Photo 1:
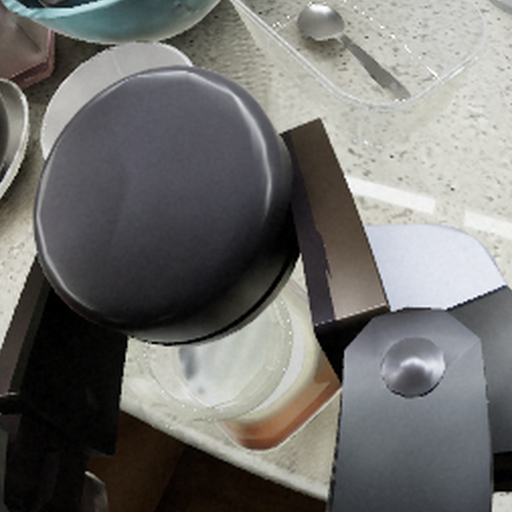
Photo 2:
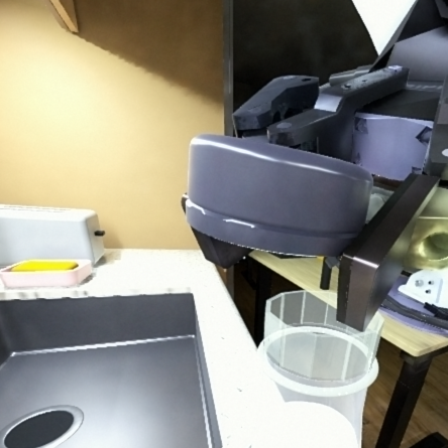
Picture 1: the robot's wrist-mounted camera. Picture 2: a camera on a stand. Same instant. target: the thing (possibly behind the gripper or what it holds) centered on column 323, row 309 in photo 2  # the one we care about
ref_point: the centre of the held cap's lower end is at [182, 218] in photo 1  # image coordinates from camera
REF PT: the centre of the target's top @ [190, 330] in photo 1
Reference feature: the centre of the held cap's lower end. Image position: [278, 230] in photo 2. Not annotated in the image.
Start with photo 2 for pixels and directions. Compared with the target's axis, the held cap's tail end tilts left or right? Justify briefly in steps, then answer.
Leading end at [278, 230]
10 mm back along its center line: [284, 184]
If it were straight, that would be at [281, 183]
The difference has a component of 3.6 px right
At about 4.51 px/mm, that's 3.6 / 4.51 = 0.8 mm
Its tail end leans asin(0.8 / 10) = 5° that way, so its leading end points left
=> right
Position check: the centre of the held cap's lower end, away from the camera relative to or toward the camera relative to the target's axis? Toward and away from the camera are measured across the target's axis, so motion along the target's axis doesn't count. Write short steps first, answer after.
Photo 2: leading end at [278, 230], target at [323, 309]
Photo 1: leading end at [182, 218], target at [190, 330]
Let g be the gap along the axis, d the offset away from photo 2's camera, and s the offset to the right in photo 2
s ≈ -14.1 mm
In photo 2 it looks 17.2 mm out along the axis: 0.93 g + 0.37 d + 0.03 s = 17.2
In photo 1 it looks 7.6 mm out along the axis: 0.32 g - 0.85 d + 0.42 s = 7.6
Solving: g = 22.0 mm, d = -7.6 mm
=> toward
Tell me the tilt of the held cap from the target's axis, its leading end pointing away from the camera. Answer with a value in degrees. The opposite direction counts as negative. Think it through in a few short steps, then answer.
Leading end at [278, 230]
10 mm back along its center line: [284, 184]
If it were straight, that would be at [281, 183]
The difference has a component of 0.3 px toward the camera
At about 0.46 px/mm, that's 0.3 / 0.46 = 0.7 mm
Its tail end leans asin(0.7 / 10) = 4° that way, so its leading end points away from the camera
=> +4
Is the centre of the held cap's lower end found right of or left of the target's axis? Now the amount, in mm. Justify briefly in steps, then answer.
Leading end at [278, 230], target at [323, 309]
Gap along the axis ≈ 22.1 mm
Pushed straight on, it lands at [272, 314]
Its miss has a component of 49.7 px left
Scale that way ≈ 3.53 px/mm
Offset = 49.7 / 3.53 = 14.1 mm
=> left, 14.1 mm
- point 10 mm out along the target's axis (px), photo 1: [173, 323]
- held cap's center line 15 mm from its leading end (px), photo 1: [135, 181]
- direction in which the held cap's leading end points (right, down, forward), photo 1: [0.42, 0.35, 0.83]
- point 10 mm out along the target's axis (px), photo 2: [328, 277]
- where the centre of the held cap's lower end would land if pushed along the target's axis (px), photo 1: [217, 256]
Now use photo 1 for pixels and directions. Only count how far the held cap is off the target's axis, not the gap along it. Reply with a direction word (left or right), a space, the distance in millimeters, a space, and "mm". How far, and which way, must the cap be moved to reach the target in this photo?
left 5.8 mm
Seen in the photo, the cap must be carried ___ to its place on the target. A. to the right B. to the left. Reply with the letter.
B
